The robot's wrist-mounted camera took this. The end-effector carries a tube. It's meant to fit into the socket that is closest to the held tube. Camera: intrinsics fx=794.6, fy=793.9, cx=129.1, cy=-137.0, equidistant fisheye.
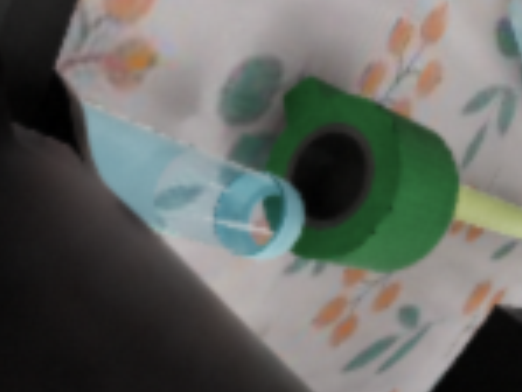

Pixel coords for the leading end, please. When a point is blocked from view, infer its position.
(271, 220)
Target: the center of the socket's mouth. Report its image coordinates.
(327, 175)
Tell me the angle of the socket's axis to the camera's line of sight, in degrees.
39
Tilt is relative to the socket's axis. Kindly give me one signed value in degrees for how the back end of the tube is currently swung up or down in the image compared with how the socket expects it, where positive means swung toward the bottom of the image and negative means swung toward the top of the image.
-2°
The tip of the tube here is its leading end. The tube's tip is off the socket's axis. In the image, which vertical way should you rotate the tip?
Up
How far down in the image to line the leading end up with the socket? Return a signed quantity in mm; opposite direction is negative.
-23
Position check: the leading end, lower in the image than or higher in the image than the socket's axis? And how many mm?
23 mm lower
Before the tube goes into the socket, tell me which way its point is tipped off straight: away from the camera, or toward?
Away
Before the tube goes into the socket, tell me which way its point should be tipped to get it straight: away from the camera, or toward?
Toward
